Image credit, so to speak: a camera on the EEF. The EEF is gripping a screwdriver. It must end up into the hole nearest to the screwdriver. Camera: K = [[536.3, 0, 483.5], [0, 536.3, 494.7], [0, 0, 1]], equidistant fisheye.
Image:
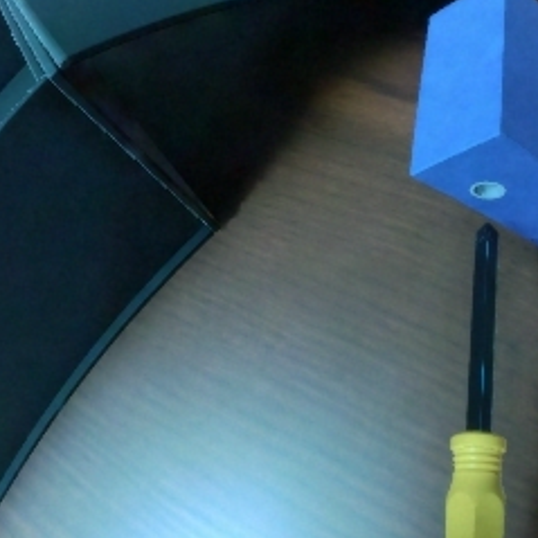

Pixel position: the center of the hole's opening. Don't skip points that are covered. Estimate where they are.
(487, 190)
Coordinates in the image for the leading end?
(487, 224)
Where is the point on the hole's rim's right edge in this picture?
(502, 191)
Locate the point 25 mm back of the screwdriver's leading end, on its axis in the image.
(483, 327)
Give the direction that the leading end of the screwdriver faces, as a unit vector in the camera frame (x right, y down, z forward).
[0.04, -0.99, 0.10]
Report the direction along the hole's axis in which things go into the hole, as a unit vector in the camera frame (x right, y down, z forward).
[0.04, -1.00, -0.03]
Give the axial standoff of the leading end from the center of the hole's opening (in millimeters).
4.9
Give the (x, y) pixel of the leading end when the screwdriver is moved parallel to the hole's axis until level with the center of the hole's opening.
(488, 204)
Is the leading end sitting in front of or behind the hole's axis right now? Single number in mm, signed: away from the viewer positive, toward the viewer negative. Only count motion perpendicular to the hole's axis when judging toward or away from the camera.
6.1
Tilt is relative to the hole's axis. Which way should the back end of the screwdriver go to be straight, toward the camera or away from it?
Away from the camera, by 8°.
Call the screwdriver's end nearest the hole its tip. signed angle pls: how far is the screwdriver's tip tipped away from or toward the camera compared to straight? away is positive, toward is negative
+8°
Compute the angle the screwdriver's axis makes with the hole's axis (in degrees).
8
